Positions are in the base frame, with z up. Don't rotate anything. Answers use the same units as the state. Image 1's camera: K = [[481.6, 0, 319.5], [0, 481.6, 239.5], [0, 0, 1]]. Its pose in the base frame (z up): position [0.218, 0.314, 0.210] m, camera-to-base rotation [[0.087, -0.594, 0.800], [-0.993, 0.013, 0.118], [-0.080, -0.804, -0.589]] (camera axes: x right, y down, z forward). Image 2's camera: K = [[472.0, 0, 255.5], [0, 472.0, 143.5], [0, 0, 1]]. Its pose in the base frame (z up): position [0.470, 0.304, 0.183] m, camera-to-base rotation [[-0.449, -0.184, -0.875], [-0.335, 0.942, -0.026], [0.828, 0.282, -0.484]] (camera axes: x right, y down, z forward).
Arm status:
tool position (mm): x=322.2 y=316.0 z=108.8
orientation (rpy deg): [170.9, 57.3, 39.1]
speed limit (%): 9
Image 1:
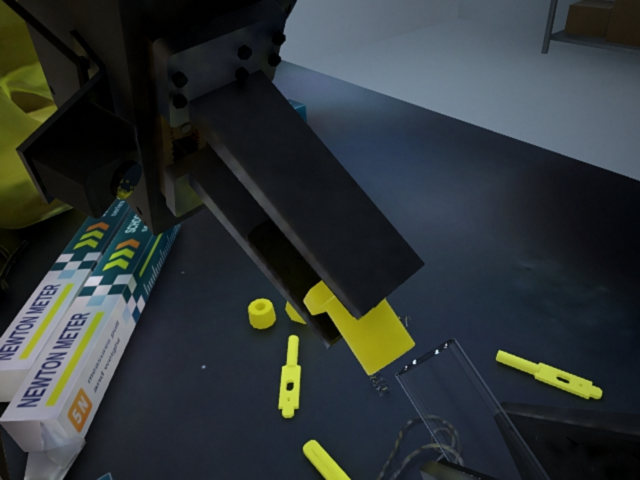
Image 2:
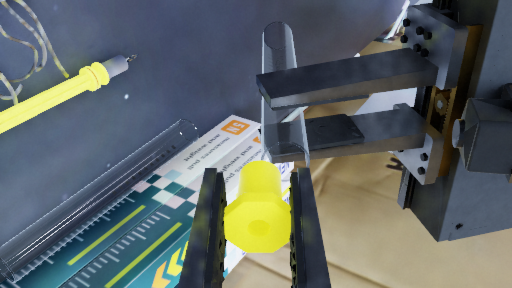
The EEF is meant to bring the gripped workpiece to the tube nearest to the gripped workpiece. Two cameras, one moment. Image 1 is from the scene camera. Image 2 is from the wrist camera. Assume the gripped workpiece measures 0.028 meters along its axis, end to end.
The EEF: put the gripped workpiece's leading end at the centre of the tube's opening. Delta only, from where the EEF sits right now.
x=-3.6 y=-8.4 z=6.4
